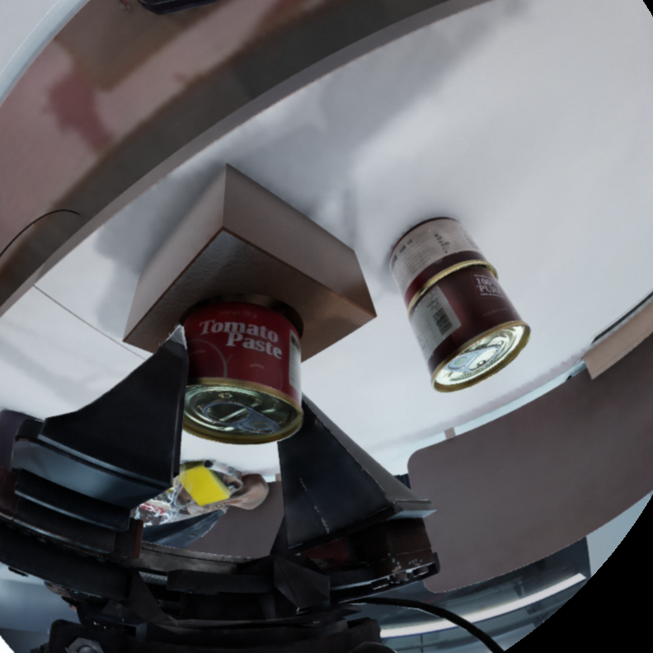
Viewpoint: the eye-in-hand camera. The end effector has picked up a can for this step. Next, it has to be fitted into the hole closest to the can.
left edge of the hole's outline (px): (178, 333)
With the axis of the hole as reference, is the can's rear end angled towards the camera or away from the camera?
towards
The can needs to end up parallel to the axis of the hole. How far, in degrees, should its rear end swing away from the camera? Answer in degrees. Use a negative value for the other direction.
6
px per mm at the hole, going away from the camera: 1.2
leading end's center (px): (240, 341)
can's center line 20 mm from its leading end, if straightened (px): (240, 382)
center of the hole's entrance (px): (240, 333)
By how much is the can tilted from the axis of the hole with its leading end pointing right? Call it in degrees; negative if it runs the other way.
6
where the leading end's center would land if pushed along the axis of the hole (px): (240, 333)
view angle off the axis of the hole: 57°
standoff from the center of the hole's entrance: 4 mm
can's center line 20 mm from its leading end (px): (235, 379)
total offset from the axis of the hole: 0 mm
